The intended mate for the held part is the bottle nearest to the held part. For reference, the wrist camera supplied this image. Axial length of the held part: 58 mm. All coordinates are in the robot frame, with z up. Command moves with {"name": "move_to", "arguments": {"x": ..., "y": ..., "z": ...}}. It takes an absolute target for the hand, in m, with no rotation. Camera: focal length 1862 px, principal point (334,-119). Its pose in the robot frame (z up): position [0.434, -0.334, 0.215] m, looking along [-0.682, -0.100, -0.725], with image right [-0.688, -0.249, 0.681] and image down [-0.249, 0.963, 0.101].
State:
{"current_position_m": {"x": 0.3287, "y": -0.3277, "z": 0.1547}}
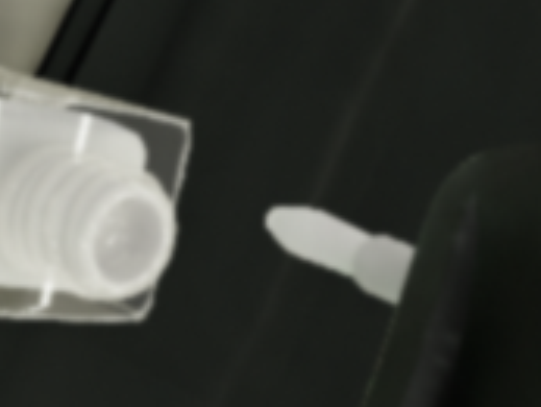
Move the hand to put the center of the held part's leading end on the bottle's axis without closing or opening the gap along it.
{"name": "move_to", "arguments": {"x": 0.3297, "y": -0.3220, "z": 0.1547}}
